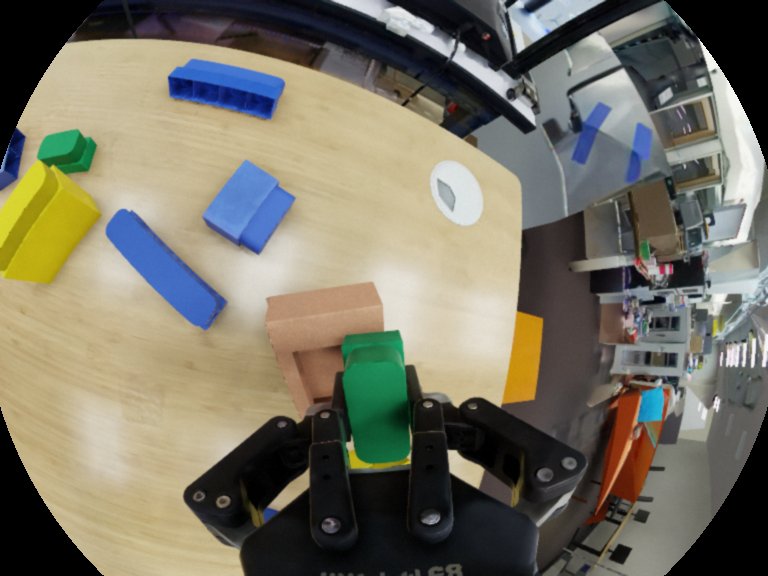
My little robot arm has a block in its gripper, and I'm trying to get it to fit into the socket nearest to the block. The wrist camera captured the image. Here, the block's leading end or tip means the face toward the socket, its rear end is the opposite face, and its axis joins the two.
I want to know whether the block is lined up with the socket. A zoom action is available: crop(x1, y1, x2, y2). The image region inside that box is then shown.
crop(270, 240, 550, 520)
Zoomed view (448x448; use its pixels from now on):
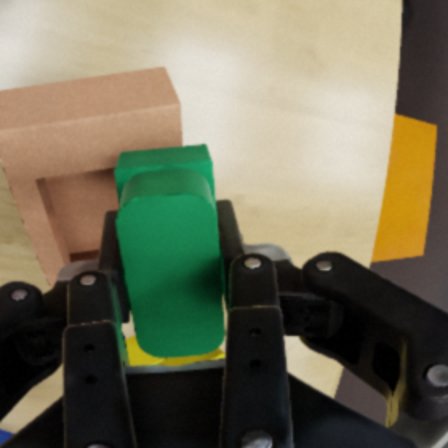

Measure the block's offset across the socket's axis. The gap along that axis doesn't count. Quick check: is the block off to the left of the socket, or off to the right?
It's off to the right.

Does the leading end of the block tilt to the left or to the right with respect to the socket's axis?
right

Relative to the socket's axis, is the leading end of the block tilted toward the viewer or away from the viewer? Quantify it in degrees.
22° away

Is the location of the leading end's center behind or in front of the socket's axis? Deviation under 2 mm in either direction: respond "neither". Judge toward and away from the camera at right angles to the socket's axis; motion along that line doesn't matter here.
in front
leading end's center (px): (172, 227)
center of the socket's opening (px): (93, 231)
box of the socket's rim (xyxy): [35, 165, 141, 281]
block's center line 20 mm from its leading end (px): (173, 254)
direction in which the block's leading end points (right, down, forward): [-0.04, -0.13, 0.99]
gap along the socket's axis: 15.5 mm
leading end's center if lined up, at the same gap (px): (97, 260)
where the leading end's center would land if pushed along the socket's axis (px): (164, 199)
